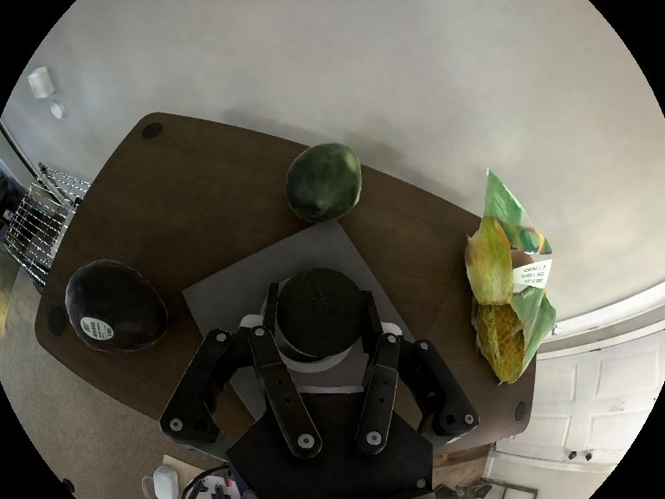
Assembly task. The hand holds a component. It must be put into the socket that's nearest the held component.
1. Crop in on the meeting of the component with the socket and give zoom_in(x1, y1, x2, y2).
zoom_in(220, 220, 380, 380)
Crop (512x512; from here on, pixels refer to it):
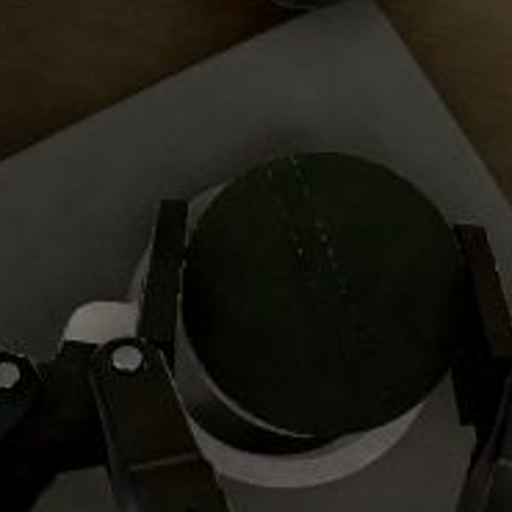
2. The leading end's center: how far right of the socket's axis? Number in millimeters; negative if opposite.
4.2
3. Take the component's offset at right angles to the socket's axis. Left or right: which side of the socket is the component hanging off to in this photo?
right
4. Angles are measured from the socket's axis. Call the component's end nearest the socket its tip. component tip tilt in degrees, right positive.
5
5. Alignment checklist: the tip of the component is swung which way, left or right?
right
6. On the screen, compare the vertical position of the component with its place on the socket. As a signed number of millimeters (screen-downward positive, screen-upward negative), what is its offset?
-4.2 mm
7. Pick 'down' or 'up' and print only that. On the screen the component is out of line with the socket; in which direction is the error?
up
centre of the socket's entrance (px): [288, 328]
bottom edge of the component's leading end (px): [312, 437]
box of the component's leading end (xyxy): [182, 185, 438, 436]
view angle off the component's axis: 12°
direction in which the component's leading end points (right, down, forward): [-0.19, 0.42, 0.89]
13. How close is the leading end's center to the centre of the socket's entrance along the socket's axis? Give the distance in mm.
Unclear from nearly end-on: roughly 0 to 14 mm. A side view would settle it.
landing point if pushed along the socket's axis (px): [307, 310]
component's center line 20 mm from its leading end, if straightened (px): [336, 296]
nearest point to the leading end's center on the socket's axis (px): [293, 326]
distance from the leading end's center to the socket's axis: 5.9 mm
